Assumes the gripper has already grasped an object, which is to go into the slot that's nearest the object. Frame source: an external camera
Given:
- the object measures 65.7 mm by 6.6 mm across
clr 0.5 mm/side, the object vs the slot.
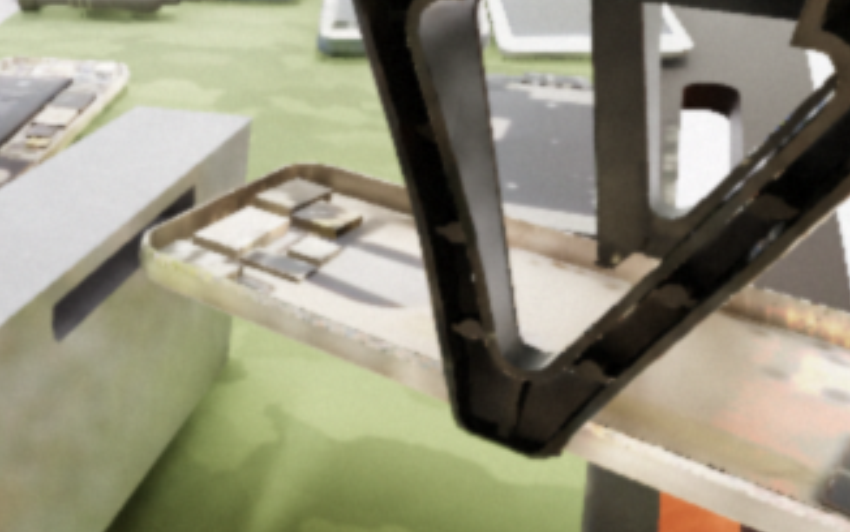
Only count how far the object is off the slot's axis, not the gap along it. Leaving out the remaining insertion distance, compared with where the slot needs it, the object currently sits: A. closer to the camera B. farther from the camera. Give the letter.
B
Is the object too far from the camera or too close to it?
Too far from the camera, by 25.3 mm.
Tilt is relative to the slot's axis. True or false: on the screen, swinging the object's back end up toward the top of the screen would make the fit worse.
False
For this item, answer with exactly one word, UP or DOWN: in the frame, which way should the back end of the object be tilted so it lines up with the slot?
UP
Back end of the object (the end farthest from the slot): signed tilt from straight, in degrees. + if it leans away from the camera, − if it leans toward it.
-12.4°
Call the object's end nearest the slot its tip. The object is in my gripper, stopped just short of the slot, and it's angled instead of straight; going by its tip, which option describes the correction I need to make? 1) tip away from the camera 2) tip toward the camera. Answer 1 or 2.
2
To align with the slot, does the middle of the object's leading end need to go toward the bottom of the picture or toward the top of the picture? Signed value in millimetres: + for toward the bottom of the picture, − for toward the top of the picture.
+11.4
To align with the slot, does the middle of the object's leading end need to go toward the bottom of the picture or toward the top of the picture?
Down
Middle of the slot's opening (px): (133, 255)
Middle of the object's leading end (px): (217, 207)
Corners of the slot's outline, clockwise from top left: (52, 306), (196, 182), (193, 217), (52, 348)
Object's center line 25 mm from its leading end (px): (327, 244)
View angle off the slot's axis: 69.5 deg
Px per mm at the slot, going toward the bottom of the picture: 5.5
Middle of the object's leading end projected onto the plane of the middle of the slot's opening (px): (185, 203)
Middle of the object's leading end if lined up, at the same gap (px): (168, 260)
